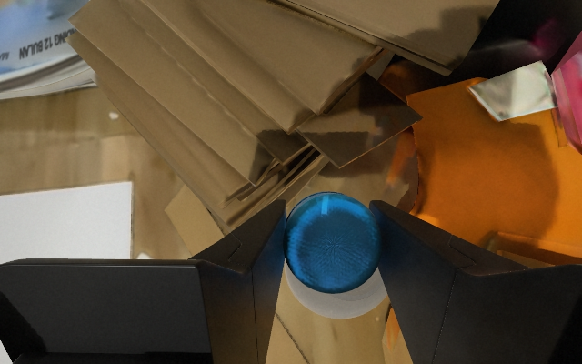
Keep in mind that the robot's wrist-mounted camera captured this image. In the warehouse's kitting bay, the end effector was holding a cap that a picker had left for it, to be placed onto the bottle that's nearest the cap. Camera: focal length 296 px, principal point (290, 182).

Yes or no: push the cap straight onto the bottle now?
No. Tilt the cap's rear end 12.0 degrees toward the top of the picture, pivoting on its leading end. Shift the cap 11.2 mm to the right and 9.3 mm toward the bottom of the picture. Then guide it straight on.

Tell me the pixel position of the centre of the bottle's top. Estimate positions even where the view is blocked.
(352, 261)

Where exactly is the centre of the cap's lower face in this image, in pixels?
(327, 235)

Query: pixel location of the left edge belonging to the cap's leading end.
(283, 236)

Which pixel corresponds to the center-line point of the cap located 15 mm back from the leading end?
(333, 244)

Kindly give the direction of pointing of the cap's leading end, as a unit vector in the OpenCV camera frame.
[0.01, 0.02, 1.00]

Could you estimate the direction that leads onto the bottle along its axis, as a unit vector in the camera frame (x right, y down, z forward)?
[0.02, 0.22, 0.97]

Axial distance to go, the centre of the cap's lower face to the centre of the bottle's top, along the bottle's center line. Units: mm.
Can't tell exactly when looking along the axis: about 12 to 26 mm. A look from the side would help.

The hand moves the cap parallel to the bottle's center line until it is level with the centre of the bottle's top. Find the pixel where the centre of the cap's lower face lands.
(324, 237)
